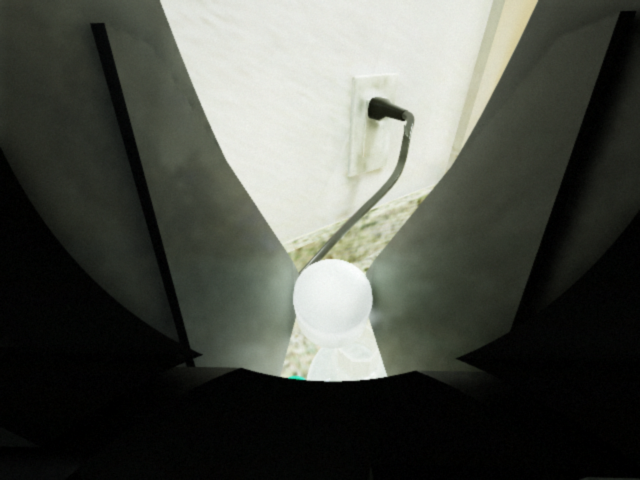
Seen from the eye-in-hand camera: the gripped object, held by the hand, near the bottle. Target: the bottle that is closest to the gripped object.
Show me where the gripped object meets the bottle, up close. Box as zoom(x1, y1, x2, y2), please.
zoom(240, 220, 460, 440)
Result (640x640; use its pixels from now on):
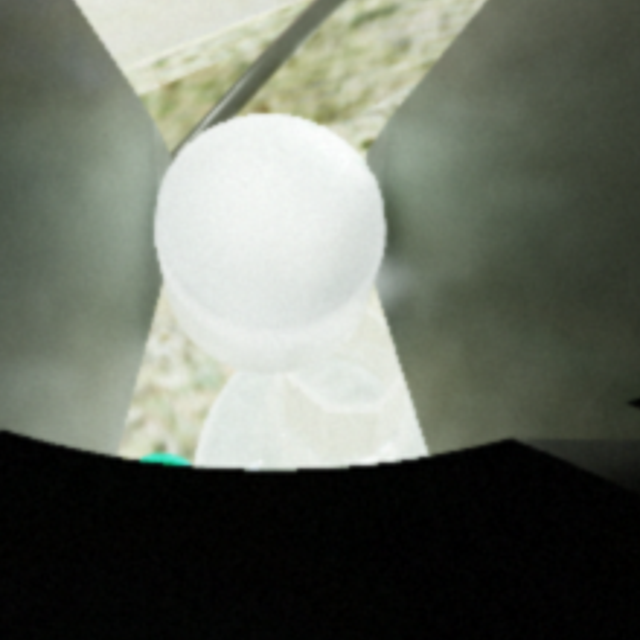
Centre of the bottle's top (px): (344, 353)
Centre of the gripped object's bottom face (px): (267, 266)
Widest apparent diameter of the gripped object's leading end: 207 px
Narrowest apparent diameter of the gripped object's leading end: 199 px
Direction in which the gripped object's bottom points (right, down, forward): [0.02, 0.59, 0.81]
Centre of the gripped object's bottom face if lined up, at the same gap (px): (362, 211)
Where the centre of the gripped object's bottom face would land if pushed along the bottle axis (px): (265, 407)
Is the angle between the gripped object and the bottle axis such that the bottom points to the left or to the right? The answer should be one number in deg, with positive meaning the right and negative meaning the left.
-2
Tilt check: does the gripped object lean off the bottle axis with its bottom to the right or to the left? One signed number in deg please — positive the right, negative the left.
-2
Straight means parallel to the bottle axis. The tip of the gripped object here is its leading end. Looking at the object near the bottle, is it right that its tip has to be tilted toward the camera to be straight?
Yes
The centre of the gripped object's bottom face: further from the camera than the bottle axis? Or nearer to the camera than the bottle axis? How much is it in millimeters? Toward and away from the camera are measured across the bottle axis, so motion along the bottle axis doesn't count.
12.1 mm nearer
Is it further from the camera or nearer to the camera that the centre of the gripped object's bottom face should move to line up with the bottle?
Further
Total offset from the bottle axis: 17.8 mm
